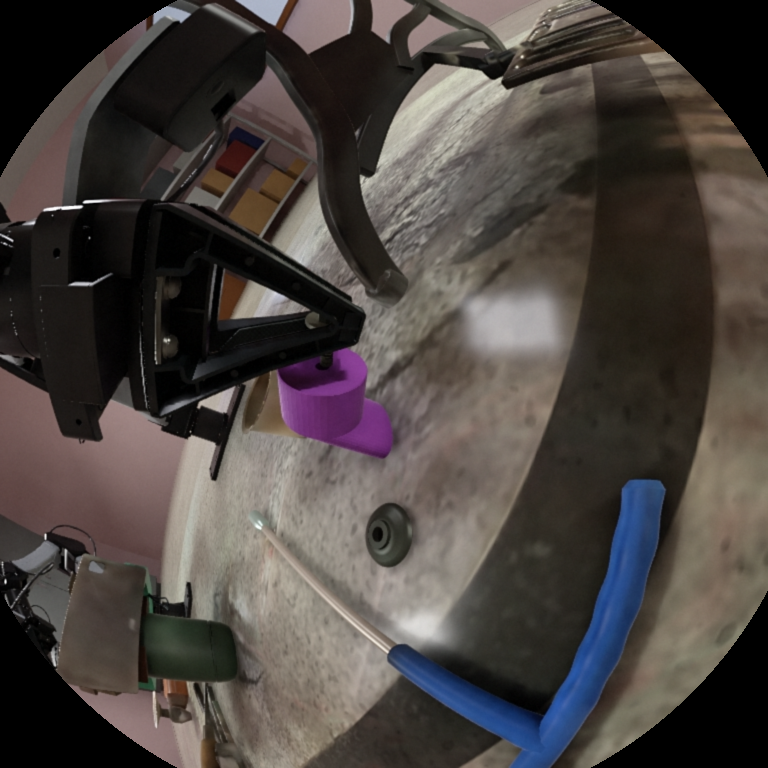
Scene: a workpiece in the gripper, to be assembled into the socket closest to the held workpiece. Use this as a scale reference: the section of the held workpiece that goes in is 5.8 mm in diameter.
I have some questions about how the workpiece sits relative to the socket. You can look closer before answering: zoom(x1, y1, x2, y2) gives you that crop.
zoom(280, 290, 380, 390)
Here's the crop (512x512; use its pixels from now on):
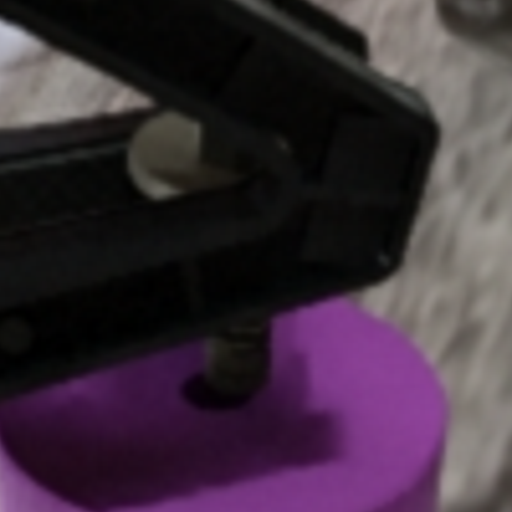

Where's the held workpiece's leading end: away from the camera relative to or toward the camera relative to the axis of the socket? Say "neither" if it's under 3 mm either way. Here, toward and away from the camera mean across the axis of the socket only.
neither

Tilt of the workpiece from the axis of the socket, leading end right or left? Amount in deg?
Left, 1 degree
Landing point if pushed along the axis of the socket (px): (237, 400)
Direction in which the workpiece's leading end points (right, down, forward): [-0.15, 0.80, 0.59]
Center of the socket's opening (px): (217, 390)
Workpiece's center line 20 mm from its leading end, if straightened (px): (243, 178)

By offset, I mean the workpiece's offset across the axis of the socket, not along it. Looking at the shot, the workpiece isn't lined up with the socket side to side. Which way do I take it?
Left

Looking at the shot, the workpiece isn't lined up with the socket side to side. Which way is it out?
Right
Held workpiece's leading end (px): (237, 383)
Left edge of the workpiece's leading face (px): (204, 382)
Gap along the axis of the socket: 0.18 cm
